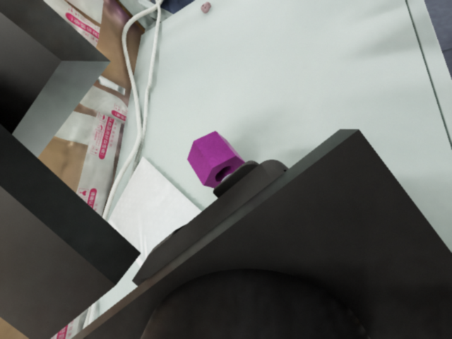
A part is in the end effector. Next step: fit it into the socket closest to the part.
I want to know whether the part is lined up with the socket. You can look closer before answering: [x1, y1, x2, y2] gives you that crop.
[190, 120, 290, 220]
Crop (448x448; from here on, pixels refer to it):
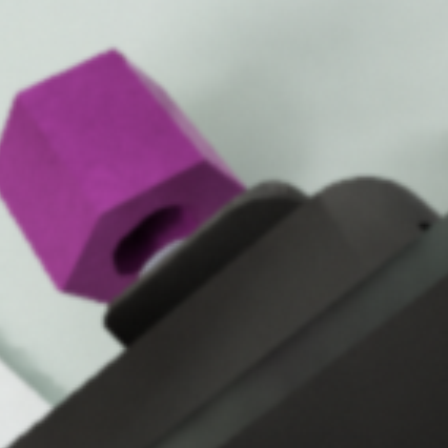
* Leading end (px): [166, 254]
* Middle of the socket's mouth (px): [157, 240]
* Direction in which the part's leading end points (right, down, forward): [-0.55, -0.76, 0.36]
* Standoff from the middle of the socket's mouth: 0.0037 m
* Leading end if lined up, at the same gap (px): [167, 253]
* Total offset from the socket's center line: 0.0004 m
